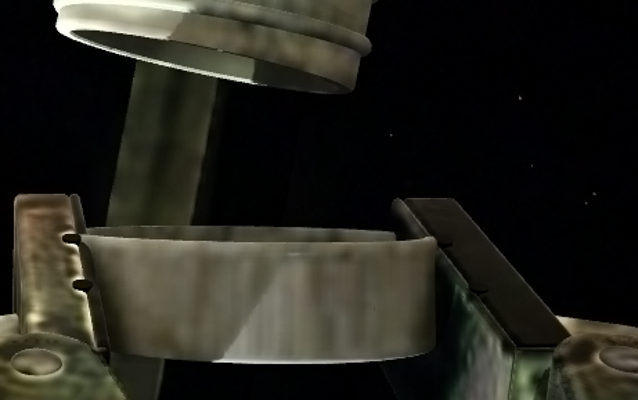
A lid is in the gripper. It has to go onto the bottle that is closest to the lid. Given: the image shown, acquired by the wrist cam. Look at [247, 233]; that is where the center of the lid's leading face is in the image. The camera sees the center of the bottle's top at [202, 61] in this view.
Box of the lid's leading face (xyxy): [65, 225, 436, 243]
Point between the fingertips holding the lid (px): [227, 276]
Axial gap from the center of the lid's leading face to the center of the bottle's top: 0.018 m
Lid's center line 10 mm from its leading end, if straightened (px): [228, 324]
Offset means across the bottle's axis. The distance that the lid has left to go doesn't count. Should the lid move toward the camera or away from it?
away
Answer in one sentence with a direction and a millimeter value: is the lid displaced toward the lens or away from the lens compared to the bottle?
It is displaced 6 mm toward the lens.
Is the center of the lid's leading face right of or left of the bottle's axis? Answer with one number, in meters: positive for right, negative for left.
+0.009
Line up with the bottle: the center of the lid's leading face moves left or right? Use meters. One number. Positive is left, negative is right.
+0.009
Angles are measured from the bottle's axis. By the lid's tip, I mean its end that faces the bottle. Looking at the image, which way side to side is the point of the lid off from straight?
Left
